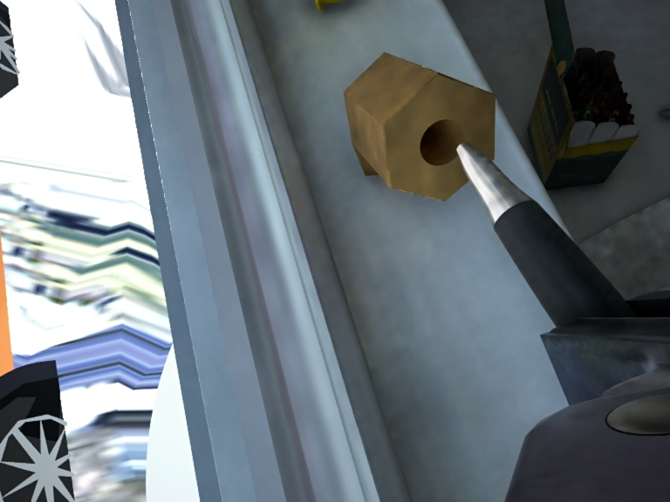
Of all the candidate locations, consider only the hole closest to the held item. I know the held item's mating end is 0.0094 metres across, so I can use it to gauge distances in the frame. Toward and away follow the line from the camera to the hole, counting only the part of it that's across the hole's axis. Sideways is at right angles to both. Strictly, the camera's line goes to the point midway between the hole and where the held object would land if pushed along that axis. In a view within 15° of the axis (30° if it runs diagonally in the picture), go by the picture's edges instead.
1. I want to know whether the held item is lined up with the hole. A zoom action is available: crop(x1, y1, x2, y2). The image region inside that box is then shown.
crop(370, 40, 550, 220)
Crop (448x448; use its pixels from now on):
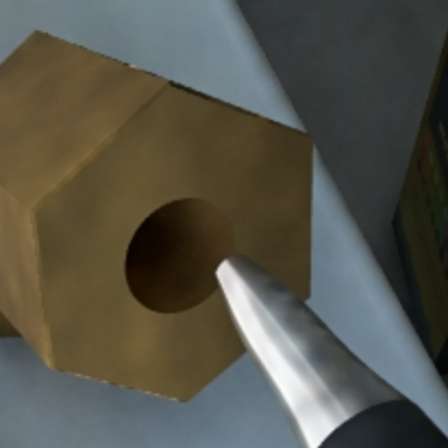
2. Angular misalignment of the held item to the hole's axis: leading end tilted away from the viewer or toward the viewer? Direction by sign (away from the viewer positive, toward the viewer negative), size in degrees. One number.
-17
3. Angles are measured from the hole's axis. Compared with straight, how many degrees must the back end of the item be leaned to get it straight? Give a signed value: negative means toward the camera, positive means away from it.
-17°
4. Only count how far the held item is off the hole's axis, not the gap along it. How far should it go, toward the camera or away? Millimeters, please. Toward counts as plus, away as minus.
-0.9 mm
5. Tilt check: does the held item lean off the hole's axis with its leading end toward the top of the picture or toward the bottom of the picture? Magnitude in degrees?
up, 14°
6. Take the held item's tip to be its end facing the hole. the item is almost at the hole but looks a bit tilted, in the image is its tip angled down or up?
its tip is angled up.
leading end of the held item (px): [230, 267]
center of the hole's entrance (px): [180, 257]
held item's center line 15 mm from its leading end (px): [311, 373]
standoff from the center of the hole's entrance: 10.3 mm
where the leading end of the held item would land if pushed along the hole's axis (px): [184, 237]
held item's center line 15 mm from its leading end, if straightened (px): [313, 321]
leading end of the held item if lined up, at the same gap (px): [225, 288]
